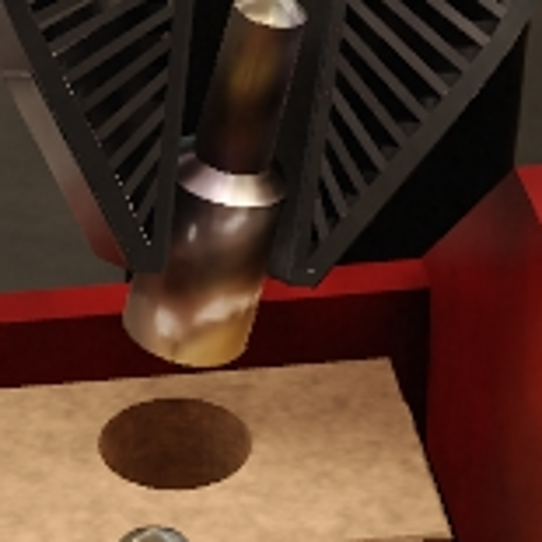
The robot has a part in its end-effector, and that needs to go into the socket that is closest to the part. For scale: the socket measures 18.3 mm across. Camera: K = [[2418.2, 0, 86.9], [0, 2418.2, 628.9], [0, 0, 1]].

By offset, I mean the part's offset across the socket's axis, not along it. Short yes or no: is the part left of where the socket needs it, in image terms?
No
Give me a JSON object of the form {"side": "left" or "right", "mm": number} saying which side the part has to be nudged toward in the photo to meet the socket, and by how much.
{"side": "left", "mm": 1}
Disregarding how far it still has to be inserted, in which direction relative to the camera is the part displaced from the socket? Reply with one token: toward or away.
away
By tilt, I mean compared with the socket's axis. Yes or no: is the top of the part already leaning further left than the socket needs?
no
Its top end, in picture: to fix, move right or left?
left
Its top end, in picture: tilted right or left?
right
